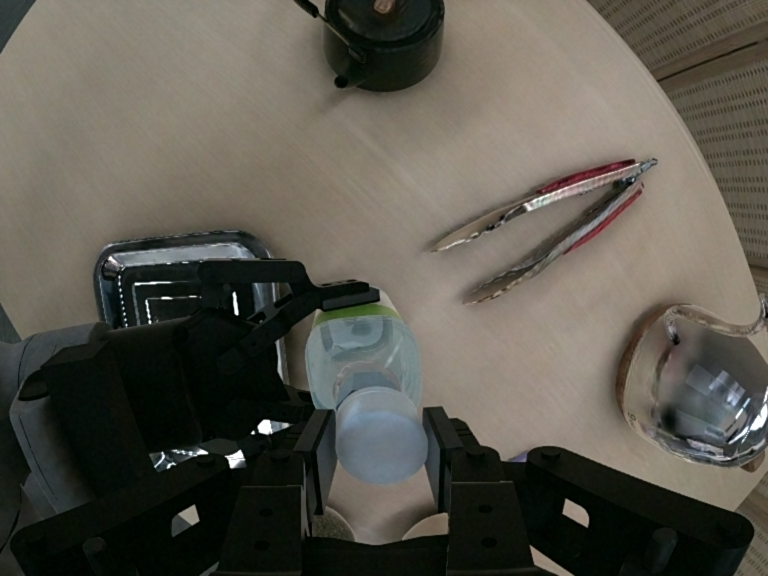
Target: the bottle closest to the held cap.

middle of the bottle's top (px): [367, 416]
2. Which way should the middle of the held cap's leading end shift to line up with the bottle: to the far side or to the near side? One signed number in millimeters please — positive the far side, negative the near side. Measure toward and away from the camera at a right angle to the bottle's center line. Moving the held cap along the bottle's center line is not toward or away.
3.8
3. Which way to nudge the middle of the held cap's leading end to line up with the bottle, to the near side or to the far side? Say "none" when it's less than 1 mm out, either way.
far side
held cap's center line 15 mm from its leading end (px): [377, 444]
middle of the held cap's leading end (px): [377, 423]
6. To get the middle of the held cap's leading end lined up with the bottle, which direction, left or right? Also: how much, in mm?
3.9 mm left
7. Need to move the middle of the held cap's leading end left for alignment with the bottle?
yes
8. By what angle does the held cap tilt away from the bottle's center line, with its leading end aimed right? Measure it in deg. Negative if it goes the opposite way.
0.7
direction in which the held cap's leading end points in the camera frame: [-0.01, -0.16, 0.99]
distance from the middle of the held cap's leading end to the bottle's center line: 5.4 mm
